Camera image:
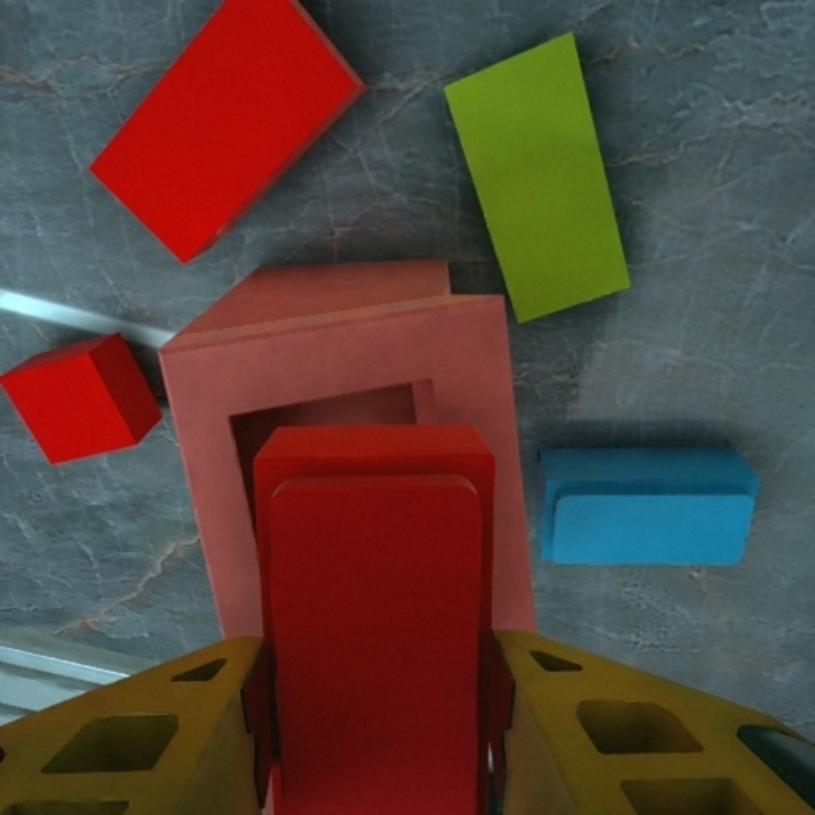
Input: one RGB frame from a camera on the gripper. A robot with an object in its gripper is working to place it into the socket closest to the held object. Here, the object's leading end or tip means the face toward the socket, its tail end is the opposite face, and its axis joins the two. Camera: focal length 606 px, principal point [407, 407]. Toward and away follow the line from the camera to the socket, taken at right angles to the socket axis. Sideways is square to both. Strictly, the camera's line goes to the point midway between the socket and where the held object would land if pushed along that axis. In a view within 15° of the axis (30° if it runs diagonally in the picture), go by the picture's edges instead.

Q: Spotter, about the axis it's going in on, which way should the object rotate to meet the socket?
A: Counterclockwise

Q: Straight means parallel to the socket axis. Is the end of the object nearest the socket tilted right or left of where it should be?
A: right

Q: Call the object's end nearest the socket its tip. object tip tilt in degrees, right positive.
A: 13

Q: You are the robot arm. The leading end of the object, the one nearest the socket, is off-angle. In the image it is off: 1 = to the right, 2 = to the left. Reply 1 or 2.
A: 1
